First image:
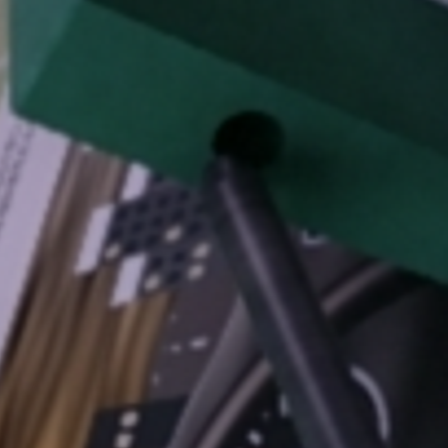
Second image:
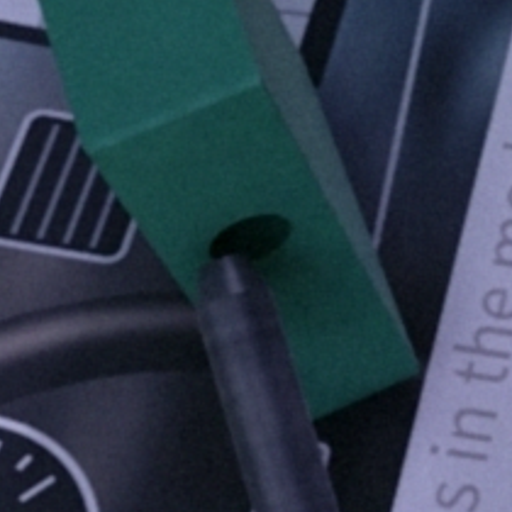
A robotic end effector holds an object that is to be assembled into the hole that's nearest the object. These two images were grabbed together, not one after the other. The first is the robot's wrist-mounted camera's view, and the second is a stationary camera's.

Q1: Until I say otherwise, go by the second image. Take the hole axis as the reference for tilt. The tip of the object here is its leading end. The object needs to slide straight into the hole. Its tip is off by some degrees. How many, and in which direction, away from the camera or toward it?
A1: 14 degrees, toward the camera.
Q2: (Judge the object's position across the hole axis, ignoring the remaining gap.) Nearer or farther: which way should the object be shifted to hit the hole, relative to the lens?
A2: Farther
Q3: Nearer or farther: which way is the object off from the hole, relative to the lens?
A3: Nearer
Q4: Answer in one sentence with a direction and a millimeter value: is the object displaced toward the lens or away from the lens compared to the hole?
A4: It is displaced 1.3 mm toward the lens.
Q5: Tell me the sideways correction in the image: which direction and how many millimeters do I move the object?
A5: Right, 2.6 mm
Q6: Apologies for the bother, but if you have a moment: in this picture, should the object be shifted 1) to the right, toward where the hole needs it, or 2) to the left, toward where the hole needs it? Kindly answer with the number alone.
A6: 1
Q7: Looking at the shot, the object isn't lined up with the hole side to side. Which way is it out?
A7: Left
